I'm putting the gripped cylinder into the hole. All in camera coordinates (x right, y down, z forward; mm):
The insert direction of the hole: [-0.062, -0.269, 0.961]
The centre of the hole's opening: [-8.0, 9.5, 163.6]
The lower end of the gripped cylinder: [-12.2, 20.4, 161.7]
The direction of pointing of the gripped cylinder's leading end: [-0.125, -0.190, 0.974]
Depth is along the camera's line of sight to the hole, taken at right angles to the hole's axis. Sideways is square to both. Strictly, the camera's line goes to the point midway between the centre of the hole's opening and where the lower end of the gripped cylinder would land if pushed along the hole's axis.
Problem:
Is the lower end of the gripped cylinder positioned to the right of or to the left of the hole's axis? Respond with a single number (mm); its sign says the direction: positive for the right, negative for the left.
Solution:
-4

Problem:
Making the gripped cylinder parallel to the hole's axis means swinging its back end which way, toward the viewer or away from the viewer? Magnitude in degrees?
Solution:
Away, 4.6°

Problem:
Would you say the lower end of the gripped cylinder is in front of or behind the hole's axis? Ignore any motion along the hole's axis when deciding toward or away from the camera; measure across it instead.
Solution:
Behind

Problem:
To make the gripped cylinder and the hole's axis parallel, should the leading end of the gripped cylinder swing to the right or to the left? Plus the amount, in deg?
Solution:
Right, 3.6°
